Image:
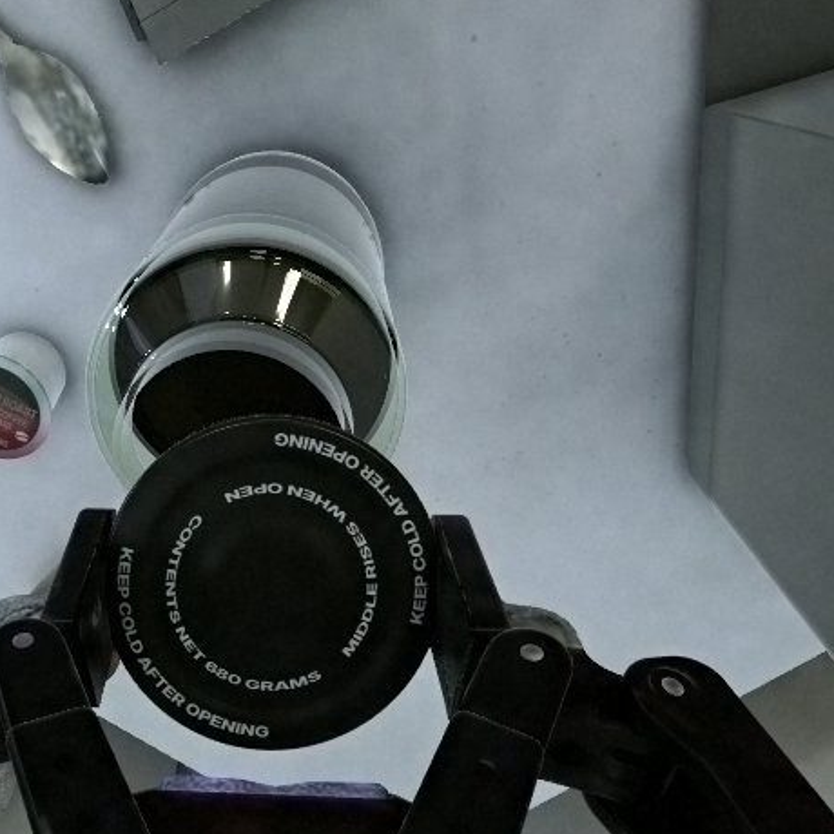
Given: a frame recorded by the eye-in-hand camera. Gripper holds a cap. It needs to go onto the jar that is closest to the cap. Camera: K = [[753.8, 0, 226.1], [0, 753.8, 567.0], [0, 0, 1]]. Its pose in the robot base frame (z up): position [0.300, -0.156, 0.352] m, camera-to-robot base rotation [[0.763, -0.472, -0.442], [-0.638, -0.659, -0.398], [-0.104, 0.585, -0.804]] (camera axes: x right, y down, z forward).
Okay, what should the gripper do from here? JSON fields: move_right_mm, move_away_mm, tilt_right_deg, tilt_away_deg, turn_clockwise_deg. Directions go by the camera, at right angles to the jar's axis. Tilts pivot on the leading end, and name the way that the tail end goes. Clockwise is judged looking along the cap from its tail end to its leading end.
{"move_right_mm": -12.5, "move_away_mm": -3.5, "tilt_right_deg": 0, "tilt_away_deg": 27, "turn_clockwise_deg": 0}

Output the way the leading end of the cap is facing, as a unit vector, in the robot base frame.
[-0.33, -0.32, -0.89]

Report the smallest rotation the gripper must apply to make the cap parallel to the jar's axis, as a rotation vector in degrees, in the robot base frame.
[19, -20, 0]

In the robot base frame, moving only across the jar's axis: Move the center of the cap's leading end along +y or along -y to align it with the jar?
+y

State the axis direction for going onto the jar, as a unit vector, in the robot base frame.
[0.00, 0.00, -1.00]

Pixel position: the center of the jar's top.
[231, 460]

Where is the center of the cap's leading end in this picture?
[269, 581]

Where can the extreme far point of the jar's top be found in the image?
[219, 558]

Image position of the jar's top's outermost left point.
[111, 442]

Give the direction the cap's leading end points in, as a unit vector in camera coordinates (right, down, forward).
[0.04, -0.15, 0.99]

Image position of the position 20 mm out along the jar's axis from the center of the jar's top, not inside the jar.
[223, 501]

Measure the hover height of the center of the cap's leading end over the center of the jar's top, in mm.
42

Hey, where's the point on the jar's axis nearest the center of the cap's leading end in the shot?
[211, 558]

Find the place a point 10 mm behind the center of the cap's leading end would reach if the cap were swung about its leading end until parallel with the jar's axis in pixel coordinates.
[266, 611]

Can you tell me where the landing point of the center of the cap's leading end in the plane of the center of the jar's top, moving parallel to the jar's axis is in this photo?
[279, 479]
